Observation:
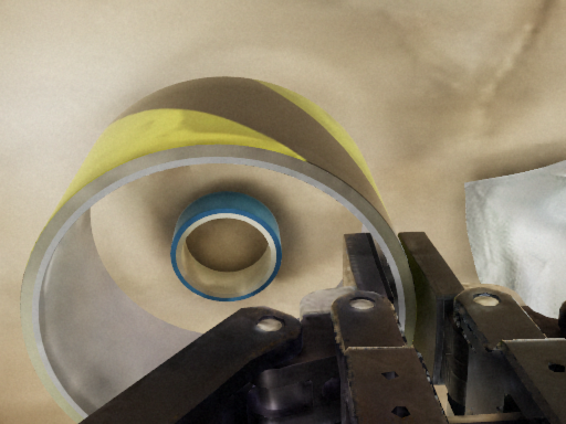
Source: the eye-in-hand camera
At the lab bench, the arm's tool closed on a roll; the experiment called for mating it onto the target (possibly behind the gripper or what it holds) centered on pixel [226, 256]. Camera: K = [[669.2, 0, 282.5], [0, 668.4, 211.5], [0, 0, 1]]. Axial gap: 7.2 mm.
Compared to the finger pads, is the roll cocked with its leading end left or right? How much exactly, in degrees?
0 deg
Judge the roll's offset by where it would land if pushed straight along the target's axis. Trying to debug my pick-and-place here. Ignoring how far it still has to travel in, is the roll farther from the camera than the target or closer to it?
Closer
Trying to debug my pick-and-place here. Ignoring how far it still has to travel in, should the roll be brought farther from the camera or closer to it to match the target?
Farther
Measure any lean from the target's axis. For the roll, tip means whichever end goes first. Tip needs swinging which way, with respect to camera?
Toward the camera.
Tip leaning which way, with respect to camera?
Away from the camera.
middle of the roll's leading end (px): (228, 223)
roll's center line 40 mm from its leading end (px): (223, 298)
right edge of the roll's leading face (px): (375, 230)
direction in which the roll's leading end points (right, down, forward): [-0.05, -0.43, 0.90]
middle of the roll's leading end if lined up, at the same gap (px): (225, 269)
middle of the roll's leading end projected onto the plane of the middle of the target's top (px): (228, 211)
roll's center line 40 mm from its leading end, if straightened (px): (224, 307)
